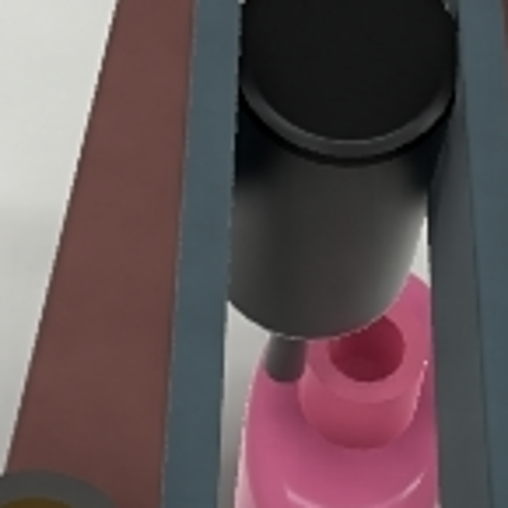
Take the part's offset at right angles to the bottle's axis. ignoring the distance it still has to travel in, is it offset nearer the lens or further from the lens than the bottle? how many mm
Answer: nearer the lens, 3.3 mm

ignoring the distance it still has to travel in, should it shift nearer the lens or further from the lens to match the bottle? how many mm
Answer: further from the lens, 3.3 mm

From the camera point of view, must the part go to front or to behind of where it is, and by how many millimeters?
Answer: To behind, 3.3 mm

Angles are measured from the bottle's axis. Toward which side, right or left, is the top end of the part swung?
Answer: right

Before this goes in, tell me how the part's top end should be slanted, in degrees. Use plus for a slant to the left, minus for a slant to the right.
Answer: +2°

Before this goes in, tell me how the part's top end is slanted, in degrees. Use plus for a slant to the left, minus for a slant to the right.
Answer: -2°

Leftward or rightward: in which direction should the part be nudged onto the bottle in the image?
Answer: Rightward

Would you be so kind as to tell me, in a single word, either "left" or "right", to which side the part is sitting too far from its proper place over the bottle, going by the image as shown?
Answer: left

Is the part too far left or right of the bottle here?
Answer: left

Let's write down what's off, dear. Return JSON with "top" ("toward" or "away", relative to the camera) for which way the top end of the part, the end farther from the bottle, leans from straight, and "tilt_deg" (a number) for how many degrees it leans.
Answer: {"top": "toward", "tilt_deg": 7}

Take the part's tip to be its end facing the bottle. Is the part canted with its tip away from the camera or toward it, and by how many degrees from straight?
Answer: Tip away from the camera, 7°

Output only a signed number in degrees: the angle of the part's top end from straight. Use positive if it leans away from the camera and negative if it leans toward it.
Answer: -7
